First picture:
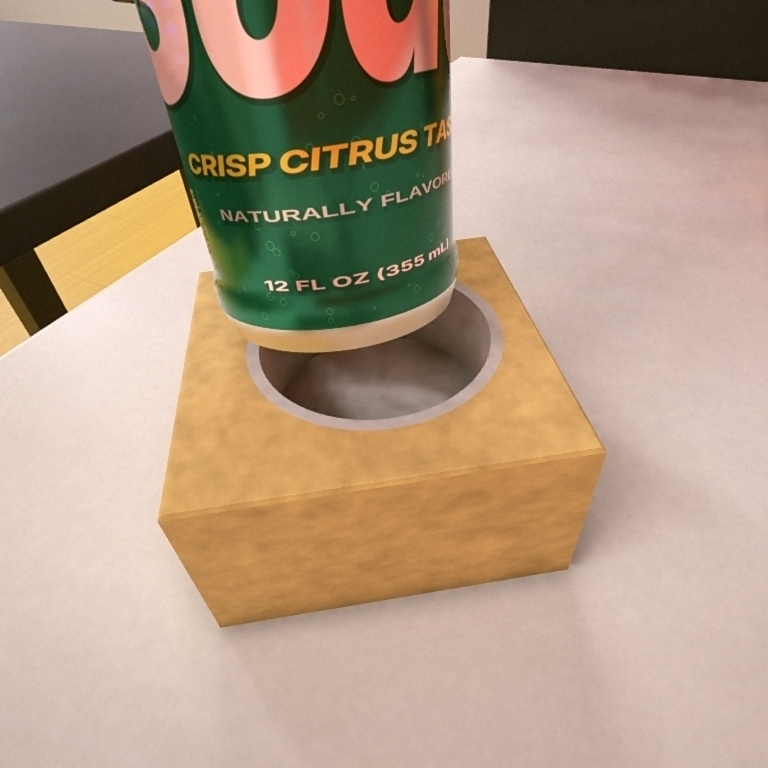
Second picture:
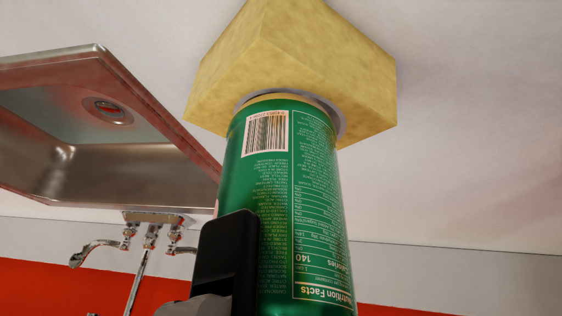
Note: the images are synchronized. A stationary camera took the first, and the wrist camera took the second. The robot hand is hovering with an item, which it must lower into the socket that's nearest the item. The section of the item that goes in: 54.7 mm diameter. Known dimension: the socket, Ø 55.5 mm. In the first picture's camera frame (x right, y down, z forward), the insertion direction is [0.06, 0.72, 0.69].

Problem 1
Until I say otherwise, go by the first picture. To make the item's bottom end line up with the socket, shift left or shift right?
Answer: Right
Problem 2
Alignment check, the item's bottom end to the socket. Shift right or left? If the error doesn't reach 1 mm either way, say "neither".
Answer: Right
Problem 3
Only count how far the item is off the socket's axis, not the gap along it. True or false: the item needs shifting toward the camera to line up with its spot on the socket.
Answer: True
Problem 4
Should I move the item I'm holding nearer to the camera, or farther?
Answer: I should move it nearer.
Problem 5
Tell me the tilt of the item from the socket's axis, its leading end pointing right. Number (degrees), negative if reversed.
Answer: 2
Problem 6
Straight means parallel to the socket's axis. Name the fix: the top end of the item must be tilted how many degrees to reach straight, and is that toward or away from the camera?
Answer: 12 degrees toward the camera
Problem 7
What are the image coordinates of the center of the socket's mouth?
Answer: x=374, y=335
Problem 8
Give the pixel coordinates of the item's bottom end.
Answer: x=342, y=301
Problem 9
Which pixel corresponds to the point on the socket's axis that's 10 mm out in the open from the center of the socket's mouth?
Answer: x=371, y=301
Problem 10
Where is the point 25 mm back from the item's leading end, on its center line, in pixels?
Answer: x=325, y=192
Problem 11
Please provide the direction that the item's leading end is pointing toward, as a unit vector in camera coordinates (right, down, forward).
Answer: [0.11, 0.85, 0.52]
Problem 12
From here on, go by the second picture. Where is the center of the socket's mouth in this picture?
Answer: x=289, y=124
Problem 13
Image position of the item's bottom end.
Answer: x=282, y=129
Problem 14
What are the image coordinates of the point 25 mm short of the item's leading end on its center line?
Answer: x=280, y=170
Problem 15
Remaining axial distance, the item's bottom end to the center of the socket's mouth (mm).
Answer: 8.4 mm
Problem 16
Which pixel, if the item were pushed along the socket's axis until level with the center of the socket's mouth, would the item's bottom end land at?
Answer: x=284, y=116
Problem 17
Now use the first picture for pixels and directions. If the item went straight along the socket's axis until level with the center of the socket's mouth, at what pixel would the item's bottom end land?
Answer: x=346, y=329
